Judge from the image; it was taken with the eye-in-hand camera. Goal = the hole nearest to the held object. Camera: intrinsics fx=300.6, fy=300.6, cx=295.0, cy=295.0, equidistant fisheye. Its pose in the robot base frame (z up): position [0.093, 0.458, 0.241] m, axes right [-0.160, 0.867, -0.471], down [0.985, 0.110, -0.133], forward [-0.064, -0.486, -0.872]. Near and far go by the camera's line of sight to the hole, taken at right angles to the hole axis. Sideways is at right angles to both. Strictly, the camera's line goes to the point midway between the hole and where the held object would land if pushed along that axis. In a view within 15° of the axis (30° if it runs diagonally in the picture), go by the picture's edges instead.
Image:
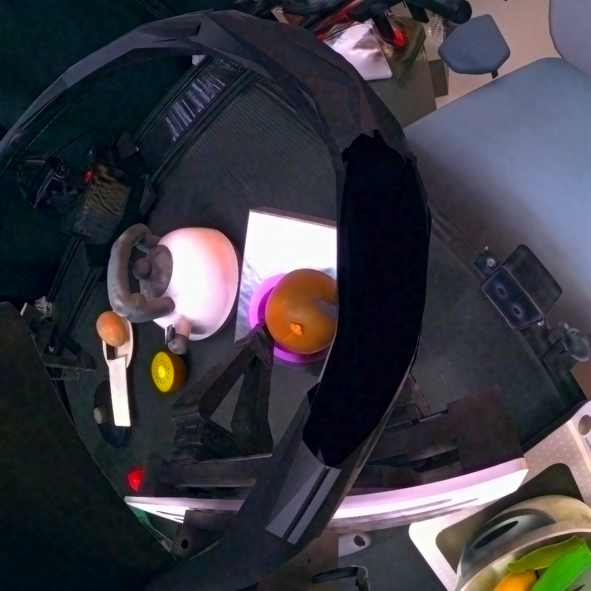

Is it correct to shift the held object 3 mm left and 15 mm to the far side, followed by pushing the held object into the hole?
Yes. It's already straight, so go ahead.
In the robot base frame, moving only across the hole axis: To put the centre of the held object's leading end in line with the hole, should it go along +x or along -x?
+x
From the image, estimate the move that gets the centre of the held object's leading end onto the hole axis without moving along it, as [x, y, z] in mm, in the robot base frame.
[10.9, -9.8, -2.5]
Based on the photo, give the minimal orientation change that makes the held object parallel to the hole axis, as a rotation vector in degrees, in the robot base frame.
[0, 0, 0]
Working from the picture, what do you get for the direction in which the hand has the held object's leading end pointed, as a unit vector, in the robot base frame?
[-0.43, -0.26, -0.86]
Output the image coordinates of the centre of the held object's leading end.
(310, 305)
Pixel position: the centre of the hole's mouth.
(295, 320)
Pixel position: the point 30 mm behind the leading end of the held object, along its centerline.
(298, 327)
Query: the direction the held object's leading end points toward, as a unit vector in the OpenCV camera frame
[0.25, -0.34, 0.91]
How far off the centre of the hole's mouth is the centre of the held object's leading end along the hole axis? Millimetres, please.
0 mm
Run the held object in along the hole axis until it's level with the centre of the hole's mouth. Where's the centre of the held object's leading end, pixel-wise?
(310, 304)
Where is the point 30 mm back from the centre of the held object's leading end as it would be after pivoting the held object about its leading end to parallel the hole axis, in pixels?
(297, 326)
